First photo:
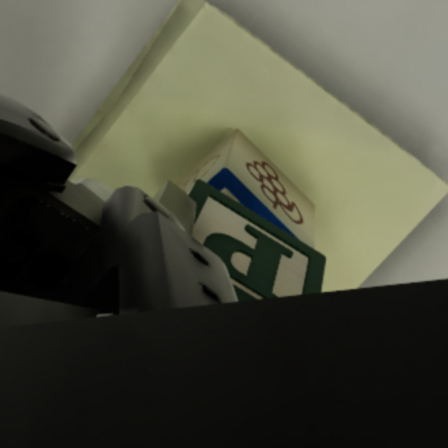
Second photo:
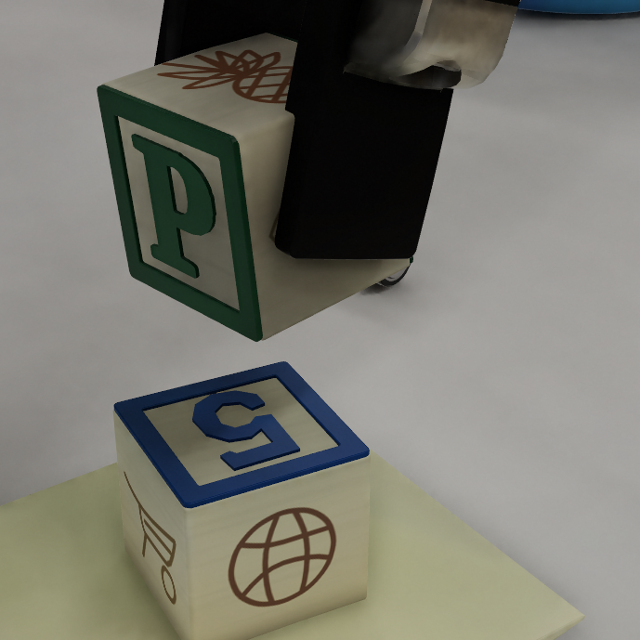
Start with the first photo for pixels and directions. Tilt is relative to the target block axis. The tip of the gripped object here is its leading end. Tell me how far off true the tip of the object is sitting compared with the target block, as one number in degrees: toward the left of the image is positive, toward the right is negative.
-4°
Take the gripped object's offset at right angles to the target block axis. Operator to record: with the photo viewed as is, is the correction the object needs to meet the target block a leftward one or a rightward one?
Leftward
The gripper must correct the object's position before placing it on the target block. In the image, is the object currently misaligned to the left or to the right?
To the right
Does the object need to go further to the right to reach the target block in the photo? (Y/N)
N
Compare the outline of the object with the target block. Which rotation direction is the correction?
Clockwise
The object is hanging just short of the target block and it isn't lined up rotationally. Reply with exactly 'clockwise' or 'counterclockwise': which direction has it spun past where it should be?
counterclockwise
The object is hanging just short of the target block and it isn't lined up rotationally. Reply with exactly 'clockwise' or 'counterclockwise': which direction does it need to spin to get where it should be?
clockwise
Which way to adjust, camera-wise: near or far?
Far.
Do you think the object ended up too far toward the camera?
Yes
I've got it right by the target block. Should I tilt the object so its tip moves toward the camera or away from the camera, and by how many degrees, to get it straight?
Tip away from the camera, 3°
